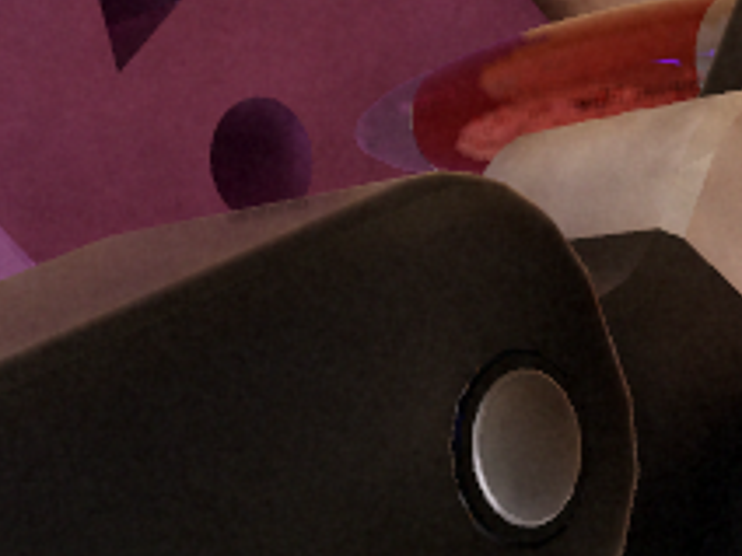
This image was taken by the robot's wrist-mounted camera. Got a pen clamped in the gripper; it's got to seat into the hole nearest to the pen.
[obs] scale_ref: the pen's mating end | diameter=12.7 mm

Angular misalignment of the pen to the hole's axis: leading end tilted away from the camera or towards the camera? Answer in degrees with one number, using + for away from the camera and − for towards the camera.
+5.9
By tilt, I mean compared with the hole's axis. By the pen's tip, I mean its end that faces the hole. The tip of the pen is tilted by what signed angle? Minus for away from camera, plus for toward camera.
-5.9°
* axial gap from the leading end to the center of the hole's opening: 22.4 mm
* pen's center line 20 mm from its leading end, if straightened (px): (502, 103)
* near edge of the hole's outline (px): (210, 171)
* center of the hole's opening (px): (262, 159)
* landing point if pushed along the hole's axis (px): (247, 161)
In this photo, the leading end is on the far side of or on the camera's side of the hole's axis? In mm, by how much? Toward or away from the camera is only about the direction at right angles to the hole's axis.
camera's side, 2.0 mm
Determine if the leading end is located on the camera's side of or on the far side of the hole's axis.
camera's side
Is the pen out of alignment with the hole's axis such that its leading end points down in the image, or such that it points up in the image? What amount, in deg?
up, 2.1°
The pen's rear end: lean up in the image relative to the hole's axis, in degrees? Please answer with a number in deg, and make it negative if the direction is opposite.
-2.1
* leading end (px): (369, 133)
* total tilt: 6.3°
